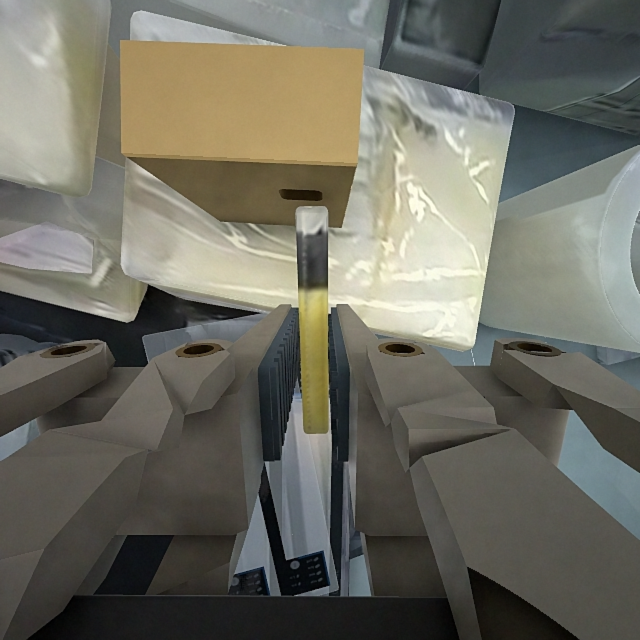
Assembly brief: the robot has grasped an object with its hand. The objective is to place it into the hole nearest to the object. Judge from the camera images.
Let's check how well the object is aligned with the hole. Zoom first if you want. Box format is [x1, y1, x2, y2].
[250, 150, 410, 310]
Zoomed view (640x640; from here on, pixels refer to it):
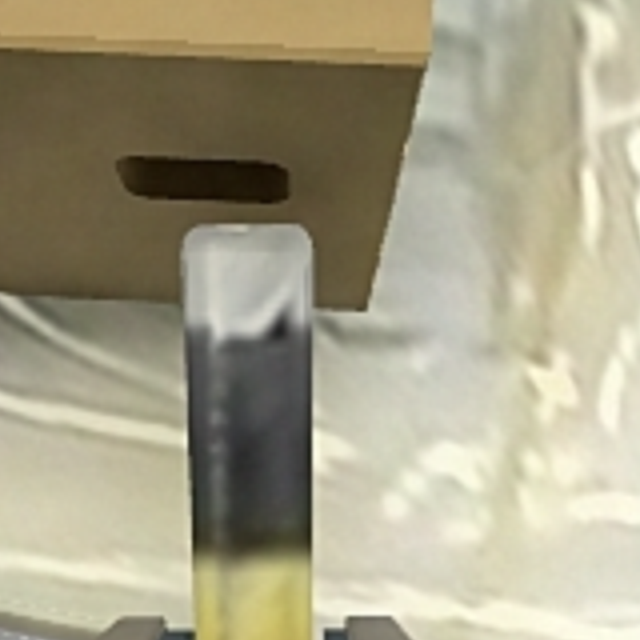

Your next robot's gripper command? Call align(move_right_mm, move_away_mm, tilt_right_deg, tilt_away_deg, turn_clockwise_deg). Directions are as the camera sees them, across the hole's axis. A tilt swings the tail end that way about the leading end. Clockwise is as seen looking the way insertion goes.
align(-3.5, 0.9, -4, -13, -1)
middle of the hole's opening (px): [204, 181]
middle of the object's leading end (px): [247, 225]
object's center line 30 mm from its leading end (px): [255, 603]
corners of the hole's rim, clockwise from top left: [109, 154], [289, 162], [290, 204], [128, 197]
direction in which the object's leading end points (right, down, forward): [-0.01, -0.95, -0.32]
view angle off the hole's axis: 72 degrees
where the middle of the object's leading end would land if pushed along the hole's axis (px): [249, 180]
